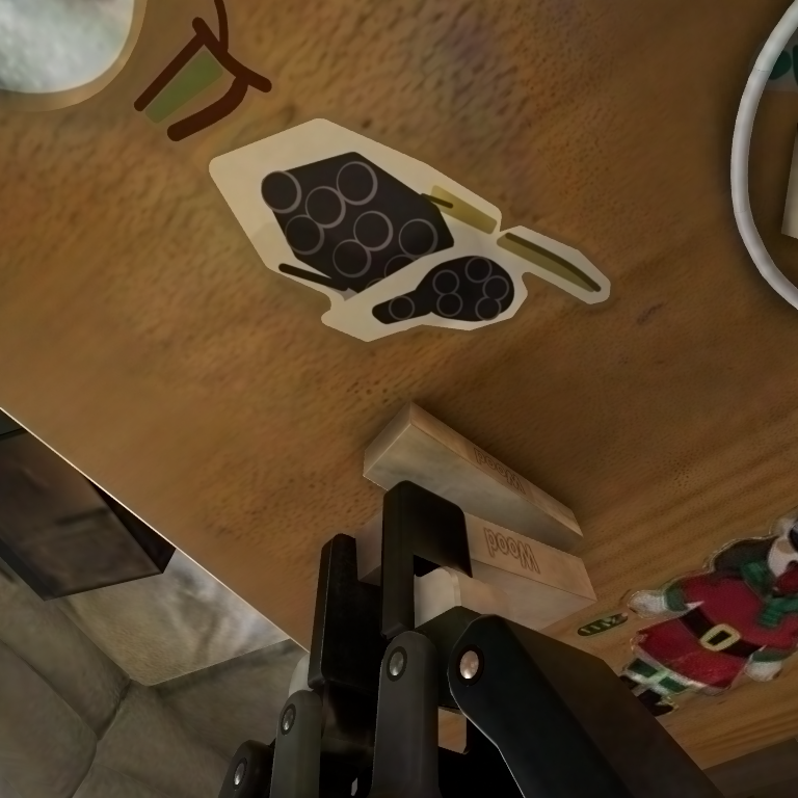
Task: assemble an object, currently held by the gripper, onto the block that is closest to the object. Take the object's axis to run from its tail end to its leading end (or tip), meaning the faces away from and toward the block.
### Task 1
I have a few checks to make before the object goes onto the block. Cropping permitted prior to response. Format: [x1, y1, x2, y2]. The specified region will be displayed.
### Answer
[340, 300, 700, 660]
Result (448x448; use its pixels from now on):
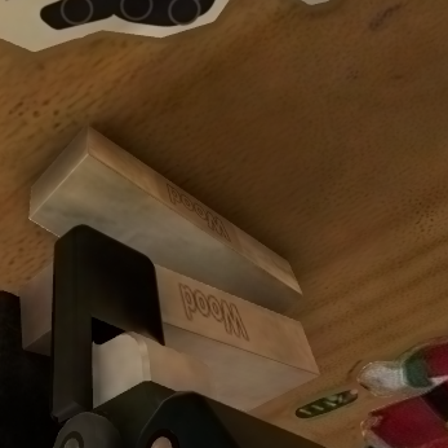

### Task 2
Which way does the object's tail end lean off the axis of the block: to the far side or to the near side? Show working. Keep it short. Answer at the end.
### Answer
Leading end at [170, 307]
10 mm back along its center line: [179, 345]
If it were straight, that would be at [176, 338]
The difference has a component of 9.4 px to the far side
At about 3.11 px/mm, that's 9.4 / 3.11 = 3.0 mm
Its tail end leans asin(3.0 / 10) = 17° that way, so its leading end points to the near side
Answer: Far side

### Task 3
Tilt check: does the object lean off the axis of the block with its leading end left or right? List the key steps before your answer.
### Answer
Leading end at [170, 307]
10 mm back along its center line: [179, 345]
If it were straight, that would be at [176, 338]
The difference has a component of 1.3 px right
At about 4.32 px/mm, that's 1.3 / 4.32 = 0.3 mm
Its tail end leans asin(0.3 / 10) = 2° that way, so its leading end points left
Answer: Left

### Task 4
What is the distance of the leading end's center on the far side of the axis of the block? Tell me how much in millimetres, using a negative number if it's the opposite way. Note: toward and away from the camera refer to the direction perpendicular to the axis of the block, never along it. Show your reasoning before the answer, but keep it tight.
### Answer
Leading end at [170, 307], block at [171, 259]
Gap along the axis ≈ 13.9 mm
Pushed straight on, it lands at [162, 269]
Its miss has a component of 7.8 px to the far side
Scale that way ≈ 2.97 px/mm
Offset = 7.8 / 2.97 = 2.6 mm
Answer: 2.6

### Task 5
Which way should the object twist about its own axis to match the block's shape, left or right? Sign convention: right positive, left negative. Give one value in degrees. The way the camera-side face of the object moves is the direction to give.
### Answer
-1
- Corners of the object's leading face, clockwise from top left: [16, 289], [85, 235], [301, 321], [232, 359]
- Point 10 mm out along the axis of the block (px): [177, 286]
